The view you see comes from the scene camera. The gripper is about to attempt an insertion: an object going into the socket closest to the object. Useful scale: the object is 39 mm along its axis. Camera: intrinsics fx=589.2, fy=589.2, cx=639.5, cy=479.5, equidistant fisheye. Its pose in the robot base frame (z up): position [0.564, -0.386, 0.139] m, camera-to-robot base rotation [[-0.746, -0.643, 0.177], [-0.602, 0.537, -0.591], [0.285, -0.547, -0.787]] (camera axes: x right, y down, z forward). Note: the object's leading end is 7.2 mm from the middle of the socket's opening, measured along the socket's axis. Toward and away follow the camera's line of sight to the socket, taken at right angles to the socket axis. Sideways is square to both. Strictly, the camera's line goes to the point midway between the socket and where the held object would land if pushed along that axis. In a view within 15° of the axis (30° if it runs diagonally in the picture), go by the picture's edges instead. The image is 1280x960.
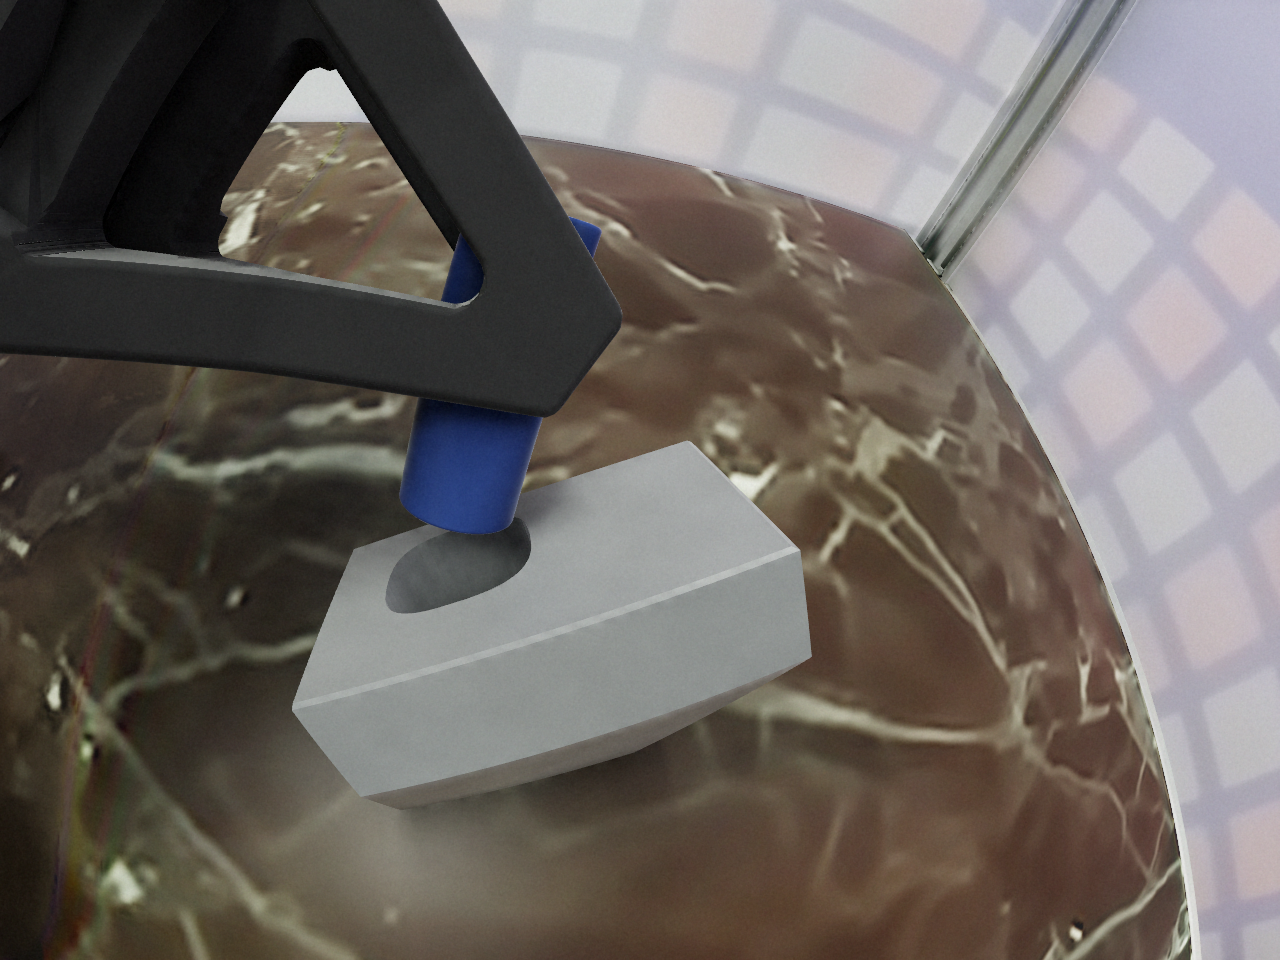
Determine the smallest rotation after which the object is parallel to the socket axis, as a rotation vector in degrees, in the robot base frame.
[-18, 20, 19]

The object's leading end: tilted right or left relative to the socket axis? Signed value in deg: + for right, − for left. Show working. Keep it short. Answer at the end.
Leading end at (456, 506)
10 mm back along its center line: (472, 436)
If it were straight, that would be at (429, 438)
The difference has a component of 40.0 px right
At about 7.69 px/mm, that's 40.0 / 7.69 = 5.2 mm
Its tail end leans asin(5.2 / 10) = 31° that way, so its leading end points left
Answer: -31

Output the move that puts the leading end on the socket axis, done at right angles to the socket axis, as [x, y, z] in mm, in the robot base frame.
[0.6, 2.8, -0.2]

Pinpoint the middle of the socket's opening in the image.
(457, 560)

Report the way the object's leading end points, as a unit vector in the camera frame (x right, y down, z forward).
[-0.31, 0.91, 0.29]

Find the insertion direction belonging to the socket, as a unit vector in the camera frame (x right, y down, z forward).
[0.24, 0.88, 0.40]

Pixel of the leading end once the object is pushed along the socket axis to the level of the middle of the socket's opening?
(474, 551)
